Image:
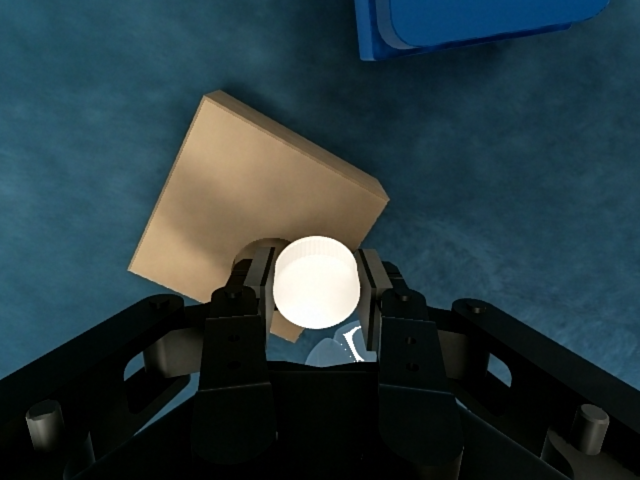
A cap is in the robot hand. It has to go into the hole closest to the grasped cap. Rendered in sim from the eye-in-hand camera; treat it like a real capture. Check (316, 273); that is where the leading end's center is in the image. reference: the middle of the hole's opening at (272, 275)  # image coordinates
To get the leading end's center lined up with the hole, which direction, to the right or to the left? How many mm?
17 mm left
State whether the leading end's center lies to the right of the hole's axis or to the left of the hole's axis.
Right
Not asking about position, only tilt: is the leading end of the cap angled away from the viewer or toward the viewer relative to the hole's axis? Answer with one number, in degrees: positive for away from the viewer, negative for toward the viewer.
-2.1
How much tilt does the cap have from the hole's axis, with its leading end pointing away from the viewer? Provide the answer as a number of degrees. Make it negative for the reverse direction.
-2.1
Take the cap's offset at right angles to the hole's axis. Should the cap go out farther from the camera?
Yes
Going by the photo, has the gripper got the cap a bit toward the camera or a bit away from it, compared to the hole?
A bit toward the camera, 5 mm.
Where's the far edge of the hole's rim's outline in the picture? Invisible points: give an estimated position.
(271, 310)
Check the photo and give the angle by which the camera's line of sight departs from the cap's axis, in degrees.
30.5
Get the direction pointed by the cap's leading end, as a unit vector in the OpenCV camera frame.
[-0.03, -0.44, 0.90]
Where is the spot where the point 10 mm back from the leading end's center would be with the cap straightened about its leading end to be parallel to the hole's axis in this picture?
(316, 286)
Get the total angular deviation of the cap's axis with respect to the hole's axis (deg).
2.1
